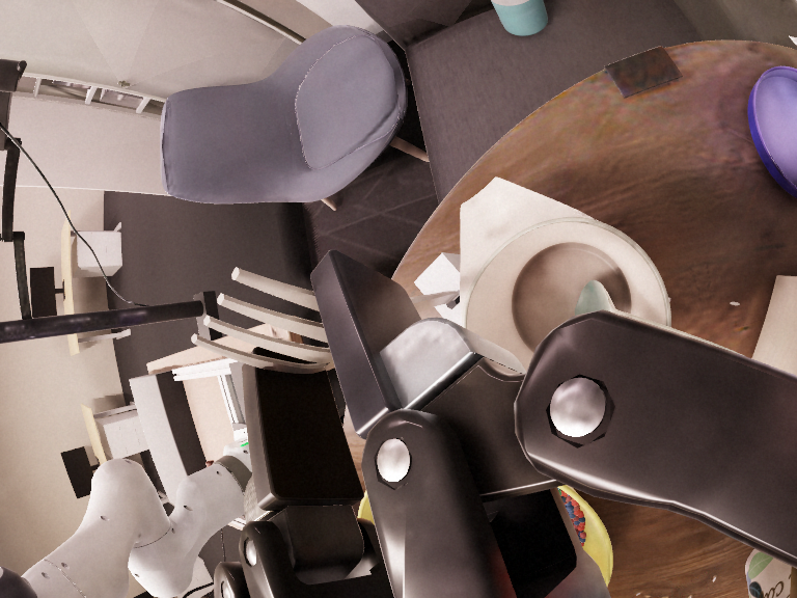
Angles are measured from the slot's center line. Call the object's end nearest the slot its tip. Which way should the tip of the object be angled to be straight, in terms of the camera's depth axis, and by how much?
Toward the camera, 8°

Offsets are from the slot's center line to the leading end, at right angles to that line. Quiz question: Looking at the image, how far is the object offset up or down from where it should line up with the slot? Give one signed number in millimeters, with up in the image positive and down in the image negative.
+1.8 mm

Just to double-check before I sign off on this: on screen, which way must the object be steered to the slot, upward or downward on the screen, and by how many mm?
Downward, 1.8 mm

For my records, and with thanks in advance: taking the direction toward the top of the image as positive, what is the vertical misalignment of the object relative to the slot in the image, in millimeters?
+1.8 mm
